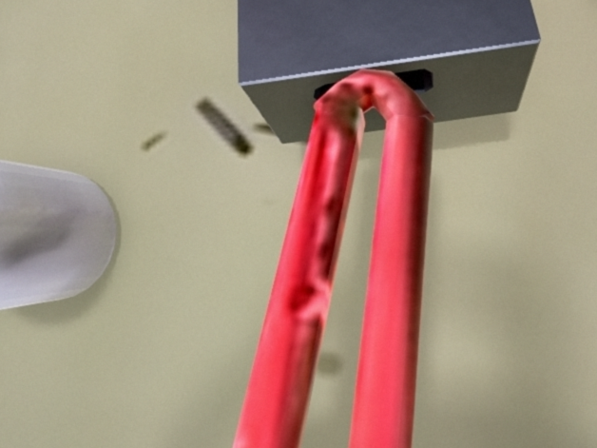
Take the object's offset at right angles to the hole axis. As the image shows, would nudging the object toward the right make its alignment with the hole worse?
Yes

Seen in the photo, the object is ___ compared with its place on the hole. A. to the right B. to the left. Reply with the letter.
A

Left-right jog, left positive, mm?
1.4 mm

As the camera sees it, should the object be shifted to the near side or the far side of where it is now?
the far side

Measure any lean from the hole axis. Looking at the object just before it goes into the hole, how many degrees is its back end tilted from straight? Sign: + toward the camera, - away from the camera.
+5°

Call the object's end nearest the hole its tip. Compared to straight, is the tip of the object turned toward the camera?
No

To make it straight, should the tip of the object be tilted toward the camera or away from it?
The tip should be tilted 5° toward the camera.

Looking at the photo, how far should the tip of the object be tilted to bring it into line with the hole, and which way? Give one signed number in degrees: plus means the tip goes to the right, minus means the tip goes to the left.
-14°

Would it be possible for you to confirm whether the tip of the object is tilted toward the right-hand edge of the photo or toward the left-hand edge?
It is tilted toward the right-hand edge.
